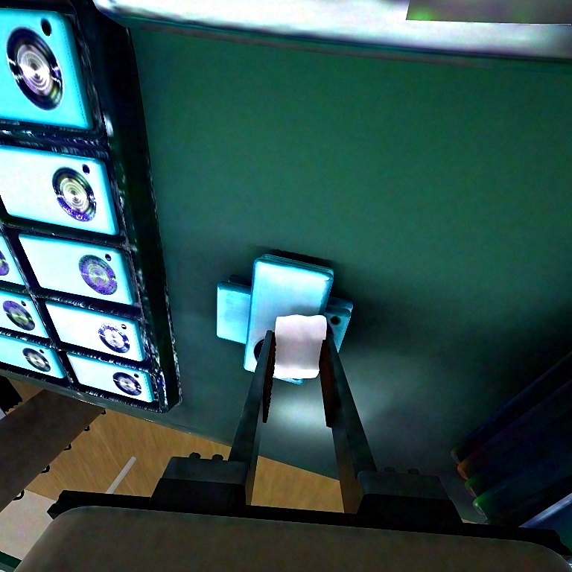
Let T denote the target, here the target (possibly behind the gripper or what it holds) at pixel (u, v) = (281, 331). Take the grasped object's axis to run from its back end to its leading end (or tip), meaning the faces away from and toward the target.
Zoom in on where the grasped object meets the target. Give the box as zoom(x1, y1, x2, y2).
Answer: zoom(190, 230, 410, 450)
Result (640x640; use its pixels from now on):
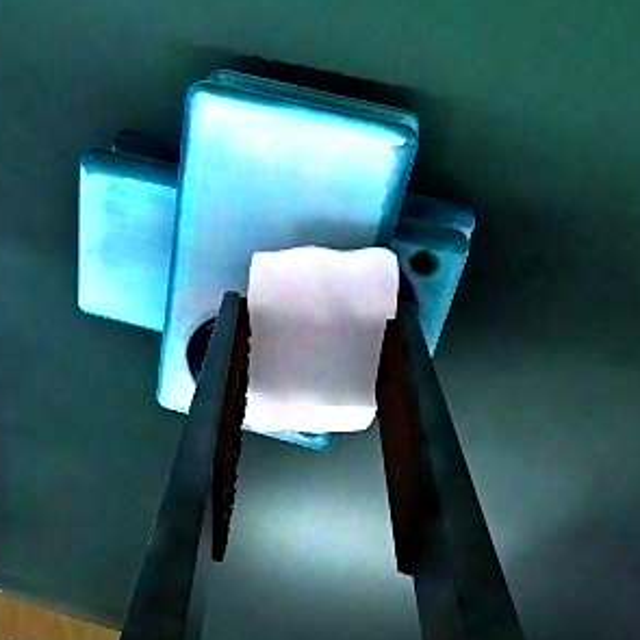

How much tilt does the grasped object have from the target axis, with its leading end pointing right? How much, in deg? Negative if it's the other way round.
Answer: -9.2

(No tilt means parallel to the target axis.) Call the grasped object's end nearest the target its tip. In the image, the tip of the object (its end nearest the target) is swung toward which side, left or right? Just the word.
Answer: left

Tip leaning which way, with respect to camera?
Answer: Toward the camera.

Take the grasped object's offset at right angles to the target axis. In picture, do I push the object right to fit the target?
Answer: No

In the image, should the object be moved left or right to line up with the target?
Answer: Left

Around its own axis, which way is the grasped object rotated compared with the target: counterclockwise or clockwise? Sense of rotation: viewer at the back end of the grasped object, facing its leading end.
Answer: counterclockwise

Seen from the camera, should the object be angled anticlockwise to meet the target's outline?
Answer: No

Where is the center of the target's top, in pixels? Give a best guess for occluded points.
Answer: (266, 295)

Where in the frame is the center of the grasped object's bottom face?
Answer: (317, 341)

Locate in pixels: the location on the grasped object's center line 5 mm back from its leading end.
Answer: (318, 356)

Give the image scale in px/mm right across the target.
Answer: 3.8

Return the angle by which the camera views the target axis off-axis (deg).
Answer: 38.4°

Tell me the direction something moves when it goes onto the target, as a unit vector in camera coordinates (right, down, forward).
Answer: [0.19, -0.41, 0.89]

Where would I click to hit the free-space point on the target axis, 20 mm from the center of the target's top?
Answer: (248, 346)

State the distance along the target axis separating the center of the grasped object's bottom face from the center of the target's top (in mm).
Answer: 11.0 mm

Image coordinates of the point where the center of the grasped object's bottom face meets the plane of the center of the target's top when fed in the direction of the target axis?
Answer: (323, 313)
